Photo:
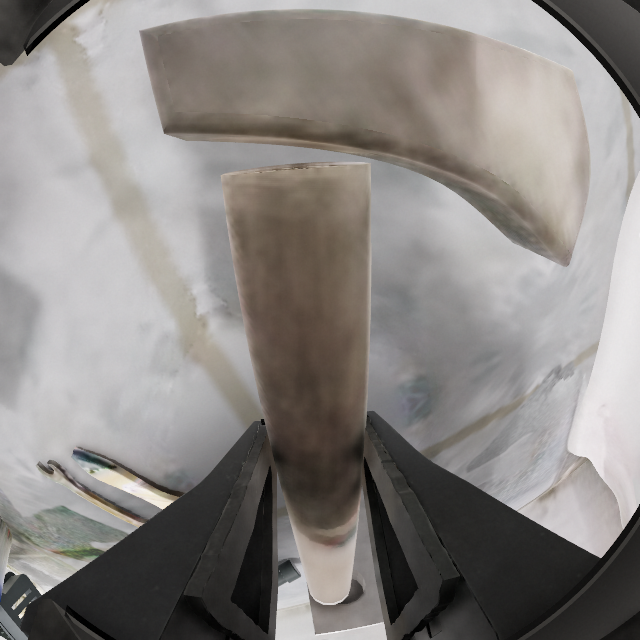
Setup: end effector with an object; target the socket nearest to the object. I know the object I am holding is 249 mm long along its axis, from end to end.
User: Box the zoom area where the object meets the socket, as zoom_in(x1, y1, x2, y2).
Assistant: zoom_in(270, 530, 380, 640)
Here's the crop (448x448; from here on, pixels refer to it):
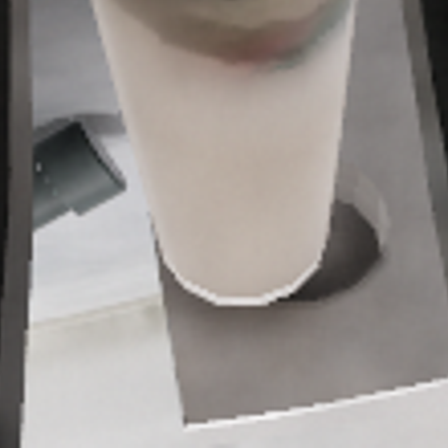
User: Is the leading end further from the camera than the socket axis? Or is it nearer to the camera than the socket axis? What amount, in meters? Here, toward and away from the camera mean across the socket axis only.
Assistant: 0.001 m nearer
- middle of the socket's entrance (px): (300, 226)
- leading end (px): (243, 233)
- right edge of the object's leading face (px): (327, 225)
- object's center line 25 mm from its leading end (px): (234, 191)
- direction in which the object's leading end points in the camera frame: [0.07, 0.87, 0.48]
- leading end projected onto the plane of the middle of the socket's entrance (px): (243, 235)
